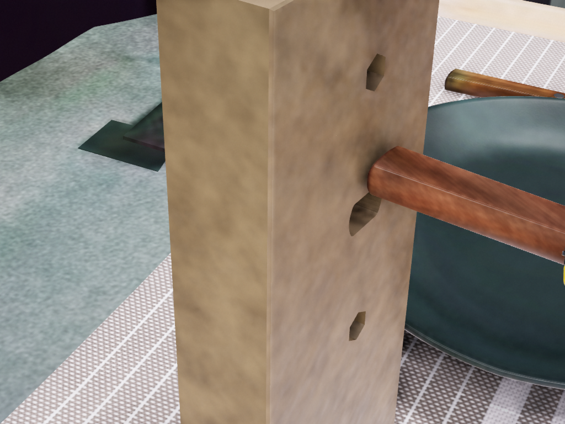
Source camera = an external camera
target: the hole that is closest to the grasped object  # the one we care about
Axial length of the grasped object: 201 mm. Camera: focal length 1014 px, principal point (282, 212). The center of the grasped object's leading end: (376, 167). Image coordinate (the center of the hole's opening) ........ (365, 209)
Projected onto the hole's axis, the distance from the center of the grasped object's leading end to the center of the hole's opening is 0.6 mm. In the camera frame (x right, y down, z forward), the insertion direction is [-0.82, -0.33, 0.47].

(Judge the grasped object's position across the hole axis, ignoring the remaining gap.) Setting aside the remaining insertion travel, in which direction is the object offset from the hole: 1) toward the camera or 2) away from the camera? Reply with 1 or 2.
1

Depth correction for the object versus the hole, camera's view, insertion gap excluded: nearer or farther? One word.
farther

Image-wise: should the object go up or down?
Down

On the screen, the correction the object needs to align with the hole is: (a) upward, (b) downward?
(b) downward
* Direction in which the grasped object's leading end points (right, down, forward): [-0.82, -0.33, 0.46]
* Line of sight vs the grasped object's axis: 66°
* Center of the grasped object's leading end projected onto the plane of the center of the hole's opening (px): (375, 166)
